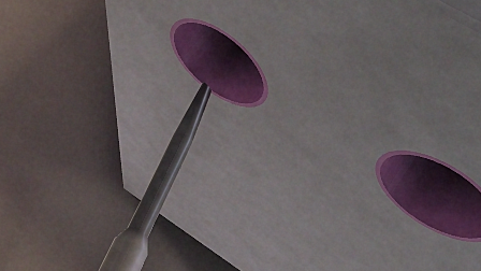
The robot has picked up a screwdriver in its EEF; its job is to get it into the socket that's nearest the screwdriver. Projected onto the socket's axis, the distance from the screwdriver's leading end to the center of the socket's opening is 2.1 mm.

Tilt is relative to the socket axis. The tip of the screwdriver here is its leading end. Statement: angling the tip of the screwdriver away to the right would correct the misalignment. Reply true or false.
true
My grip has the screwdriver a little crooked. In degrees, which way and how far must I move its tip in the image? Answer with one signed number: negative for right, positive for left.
-13°
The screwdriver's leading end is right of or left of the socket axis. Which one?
right
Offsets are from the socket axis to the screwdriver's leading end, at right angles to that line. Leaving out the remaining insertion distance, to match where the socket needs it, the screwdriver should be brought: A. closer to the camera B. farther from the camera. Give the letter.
A
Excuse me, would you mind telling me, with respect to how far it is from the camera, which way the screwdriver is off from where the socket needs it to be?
Too far from the camera
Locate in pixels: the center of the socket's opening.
(217, 64)
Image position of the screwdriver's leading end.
(207, 86)
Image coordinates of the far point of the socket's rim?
(201, 83)
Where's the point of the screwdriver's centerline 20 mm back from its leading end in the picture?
(128, 251)
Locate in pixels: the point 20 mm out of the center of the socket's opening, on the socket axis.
(100, 201)
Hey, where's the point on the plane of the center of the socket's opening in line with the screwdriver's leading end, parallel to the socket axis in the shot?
(218, 73)
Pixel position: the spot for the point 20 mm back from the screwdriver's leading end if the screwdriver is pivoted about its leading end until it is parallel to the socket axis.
(89, 226)
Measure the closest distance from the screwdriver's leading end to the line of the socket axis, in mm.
1.7 mm
